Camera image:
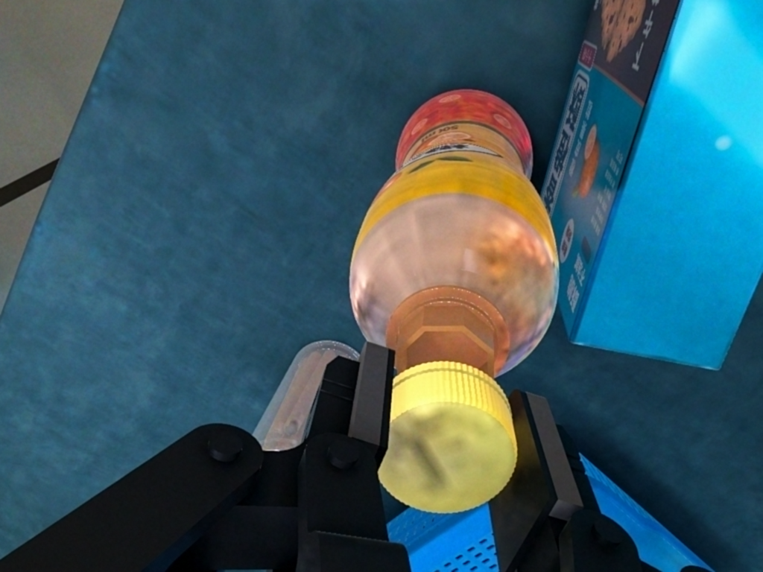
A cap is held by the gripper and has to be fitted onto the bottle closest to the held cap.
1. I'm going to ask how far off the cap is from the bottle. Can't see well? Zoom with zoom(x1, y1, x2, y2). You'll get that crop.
zoom(320, 270, 540, 490)
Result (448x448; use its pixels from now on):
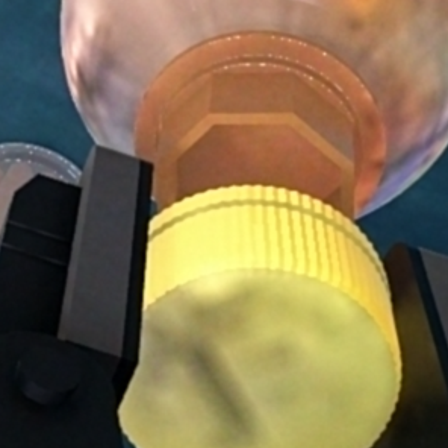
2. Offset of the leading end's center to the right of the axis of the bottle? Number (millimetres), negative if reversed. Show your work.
Leading end at (248, 304), bottle at (254, 200)
Gap along the axis ≈ 15.1 mm
Pushed straight on, it lands at (252, 225)
Its miss has a component of 0.3 px left
Scale that way ≈ 8.46 px/mm
Offset = 0.3 / 8.46 = 0.0 mm
Final answer: 0.0
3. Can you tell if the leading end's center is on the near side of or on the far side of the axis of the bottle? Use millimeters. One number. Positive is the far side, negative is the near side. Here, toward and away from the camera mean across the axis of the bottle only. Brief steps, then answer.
Leading end at (248, 304), bottle at (254, 200)
Gap along the axis ≈ 15.1 mm
Pushed straight on, it lands at (252, 225)
Its miss has a component of 25.4 px to the far side
Scale that way ≈ 7.09 px/mm
Offset = 25.4 / 7.09 = 3.6 mm
Final answer: 3.6
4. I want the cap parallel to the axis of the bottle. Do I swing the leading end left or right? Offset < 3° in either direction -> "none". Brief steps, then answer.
Leading end at (248, 304)
10 mm back along its center line: (252, 363)
If it were straight, that would be at (244, 364)
The difference has a component of 8.3 px right
At about 9.82 px/mm, that's 8.3 / 9.82 = 0.8 mm
Its tail end leans asin(0.8 / 10) = 5° that way, so its leading end points left
Final answer: right
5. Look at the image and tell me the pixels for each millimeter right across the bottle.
8.5
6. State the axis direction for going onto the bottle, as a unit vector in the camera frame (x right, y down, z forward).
[0.12, -0.43, 0.89]
